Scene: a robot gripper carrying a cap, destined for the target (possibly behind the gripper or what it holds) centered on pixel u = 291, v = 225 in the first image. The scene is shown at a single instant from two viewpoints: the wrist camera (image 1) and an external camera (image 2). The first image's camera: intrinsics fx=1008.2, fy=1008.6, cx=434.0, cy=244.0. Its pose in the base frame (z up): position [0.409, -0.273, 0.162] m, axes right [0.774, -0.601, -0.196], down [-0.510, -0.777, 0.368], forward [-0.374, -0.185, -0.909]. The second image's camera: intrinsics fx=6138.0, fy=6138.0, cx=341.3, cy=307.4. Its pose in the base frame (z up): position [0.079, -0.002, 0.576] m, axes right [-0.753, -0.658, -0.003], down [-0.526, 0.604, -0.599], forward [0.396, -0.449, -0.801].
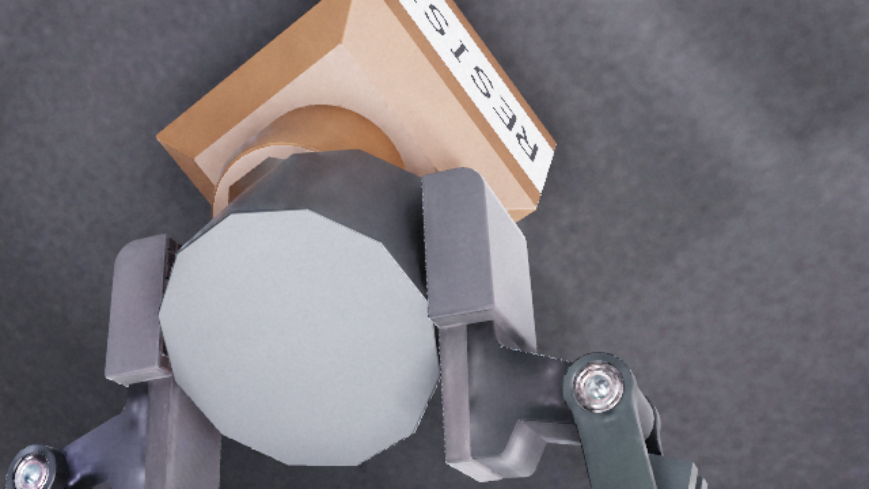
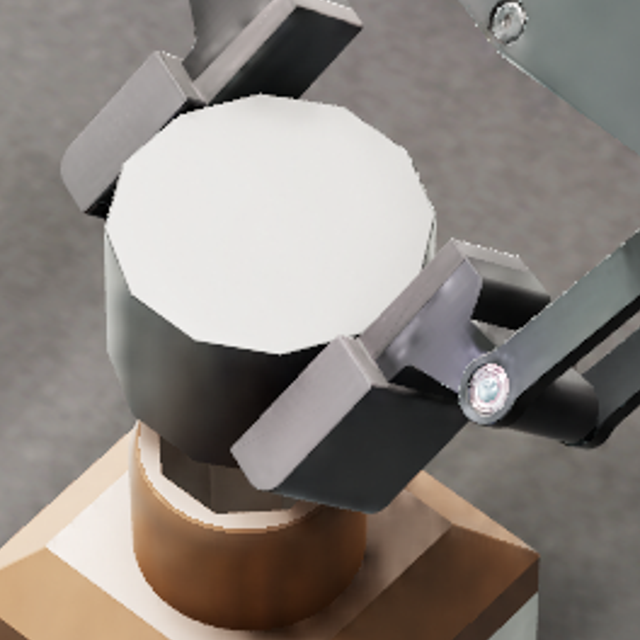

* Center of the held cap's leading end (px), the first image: (347, 268)
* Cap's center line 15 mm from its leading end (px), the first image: (314, 318)
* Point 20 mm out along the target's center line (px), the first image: (238, 282)
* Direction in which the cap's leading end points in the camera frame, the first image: [0.20, -0.39, 0.90]
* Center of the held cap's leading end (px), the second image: (269, 345)
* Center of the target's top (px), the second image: (246, 440)
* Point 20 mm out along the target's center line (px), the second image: (244, 330)
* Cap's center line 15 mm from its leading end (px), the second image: (270, 261)
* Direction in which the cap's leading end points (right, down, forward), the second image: [-0.02, 0.60, 0.80]
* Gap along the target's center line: 3.9 mm
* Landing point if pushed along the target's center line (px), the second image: (269, 366)
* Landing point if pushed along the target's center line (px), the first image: (355, 257)
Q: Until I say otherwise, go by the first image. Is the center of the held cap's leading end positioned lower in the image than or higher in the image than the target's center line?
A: Lower
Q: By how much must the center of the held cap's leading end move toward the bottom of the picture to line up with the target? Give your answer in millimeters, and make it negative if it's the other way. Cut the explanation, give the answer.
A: -4.2
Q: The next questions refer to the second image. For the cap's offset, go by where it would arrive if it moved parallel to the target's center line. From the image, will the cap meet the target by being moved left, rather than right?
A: Yes
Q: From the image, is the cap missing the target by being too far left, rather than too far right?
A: No
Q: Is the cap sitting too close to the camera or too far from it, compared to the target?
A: Too far
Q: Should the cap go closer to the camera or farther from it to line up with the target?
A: Closer
